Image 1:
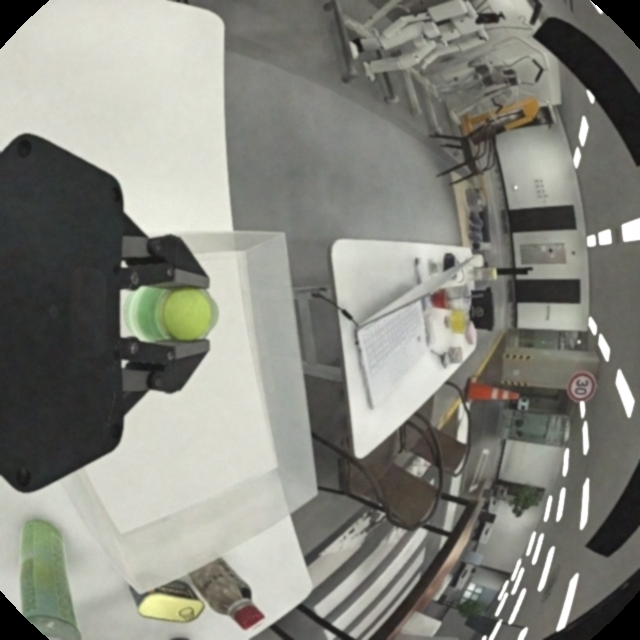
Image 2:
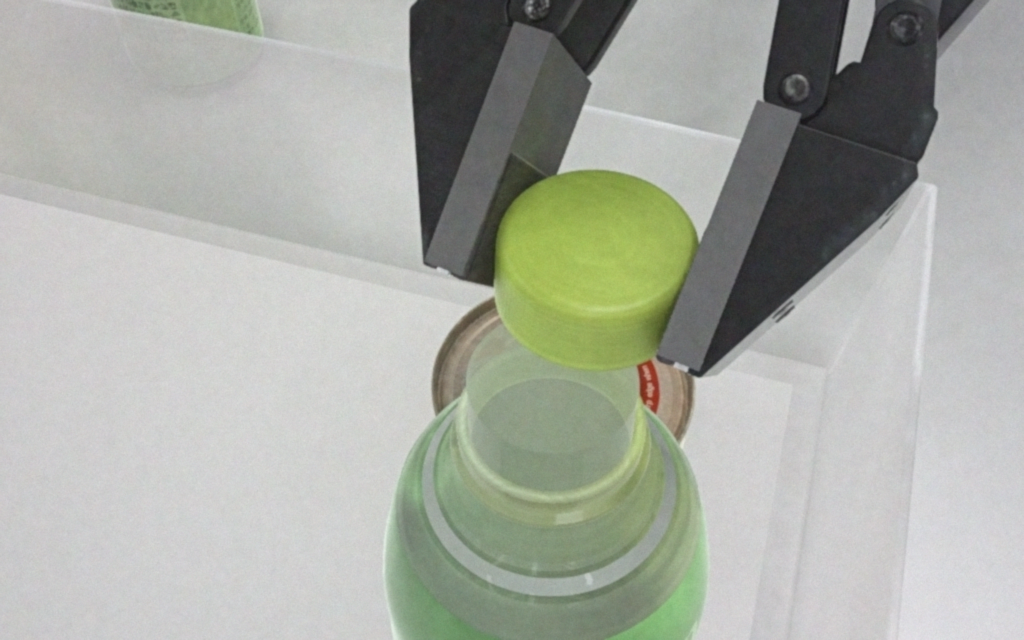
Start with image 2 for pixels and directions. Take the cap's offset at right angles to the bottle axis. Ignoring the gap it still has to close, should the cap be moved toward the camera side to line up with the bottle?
Yes
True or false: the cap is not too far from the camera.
False
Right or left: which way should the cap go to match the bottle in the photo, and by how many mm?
Left, 5.2 mm
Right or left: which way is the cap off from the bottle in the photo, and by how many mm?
Right, 5.2 mm
